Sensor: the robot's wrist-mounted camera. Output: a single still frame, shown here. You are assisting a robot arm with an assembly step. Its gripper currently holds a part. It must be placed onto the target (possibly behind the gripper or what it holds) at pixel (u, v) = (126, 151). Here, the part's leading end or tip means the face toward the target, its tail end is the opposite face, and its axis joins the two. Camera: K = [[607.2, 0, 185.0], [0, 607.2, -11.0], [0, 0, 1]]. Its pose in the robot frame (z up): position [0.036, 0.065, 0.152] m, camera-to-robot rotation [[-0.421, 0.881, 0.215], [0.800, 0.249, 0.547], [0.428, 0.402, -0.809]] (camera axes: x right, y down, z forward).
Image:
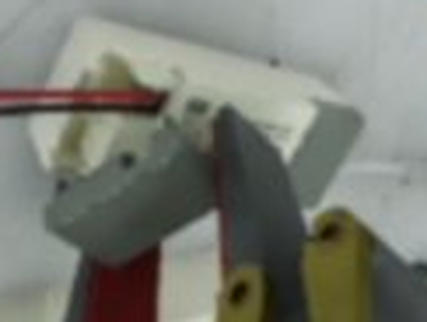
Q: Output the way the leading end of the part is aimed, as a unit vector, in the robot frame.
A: [-0.25, 0.15, -0.96]

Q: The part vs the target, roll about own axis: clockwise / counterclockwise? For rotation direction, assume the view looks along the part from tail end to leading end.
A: clockwise

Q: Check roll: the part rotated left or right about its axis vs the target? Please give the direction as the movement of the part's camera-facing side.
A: right

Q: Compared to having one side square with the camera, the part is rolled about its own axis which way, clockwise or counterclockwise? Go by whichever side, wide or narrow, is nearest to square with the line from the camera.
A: counterclockwise

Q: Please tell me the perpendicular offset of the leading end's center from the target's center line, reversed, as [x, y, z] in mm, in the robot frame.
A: [2.0, 1.5, 0.0]

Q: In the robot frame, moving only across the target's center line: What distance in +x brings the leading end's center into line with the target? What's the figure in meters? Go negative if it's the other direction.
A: 0.0020

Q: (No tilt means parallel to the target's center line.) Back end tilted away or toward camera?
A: away

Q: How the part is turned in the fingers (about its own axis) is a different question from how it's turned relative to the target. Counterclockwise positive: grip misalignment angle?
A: -8°

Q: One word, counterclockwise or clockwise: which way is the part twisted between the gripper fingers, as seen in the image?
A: clockwise

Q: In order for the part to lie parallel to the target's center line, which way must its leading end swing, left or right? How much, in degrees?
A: left, 17°

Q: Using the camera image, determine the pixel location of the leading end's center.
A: [135, 163]

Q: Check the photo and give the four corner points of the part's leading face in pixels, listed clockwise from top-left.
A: [56, 177], [166, 108], [212, 149], [108, 211]

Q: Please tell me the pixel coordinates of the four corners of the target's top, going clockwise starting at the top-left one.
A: [121, 118], [160, 124], [131, 182], [92, 178]

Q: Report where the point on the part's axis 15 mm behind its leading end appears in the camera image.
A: [142, 212]

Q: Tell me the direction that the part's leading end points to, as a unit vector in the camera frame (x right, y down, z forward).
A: [-0.18, -0.57, 0.80]

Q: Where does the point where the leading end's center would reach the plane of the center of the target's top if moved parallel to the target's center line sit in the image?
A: [125, 144]
